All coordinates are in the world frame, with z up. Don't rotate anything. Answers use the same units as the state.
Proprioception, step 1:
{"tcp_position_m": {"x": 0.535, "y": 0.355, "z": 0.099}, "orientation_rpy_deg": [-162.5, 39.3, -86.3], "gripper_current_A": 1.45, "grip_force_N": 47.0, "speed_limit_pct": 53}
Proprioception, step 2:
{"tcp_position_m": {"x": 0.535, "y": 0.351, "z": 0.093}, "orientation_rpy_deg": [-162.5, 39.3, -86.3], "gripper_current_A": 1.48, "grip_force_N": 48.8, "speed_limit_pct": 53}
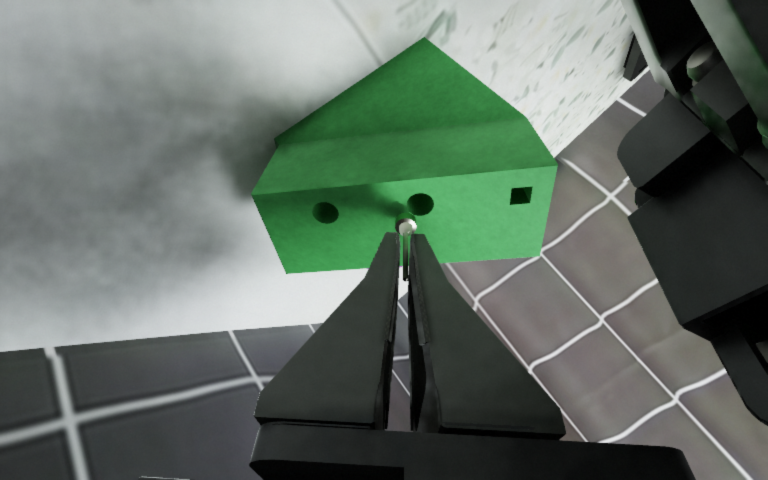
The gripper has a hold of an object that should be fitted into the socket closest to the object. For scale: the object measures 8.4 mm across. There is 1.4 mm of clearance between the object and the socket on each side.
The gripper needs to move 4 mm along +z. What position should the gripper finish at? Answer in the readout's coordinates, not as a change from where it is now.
{"x": 0.535, "y": 0.351, "z": 0.097}
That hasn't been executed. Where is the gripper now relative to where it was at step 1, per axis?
{"x": 0.000, "y": -0.004, "z": -0.006}
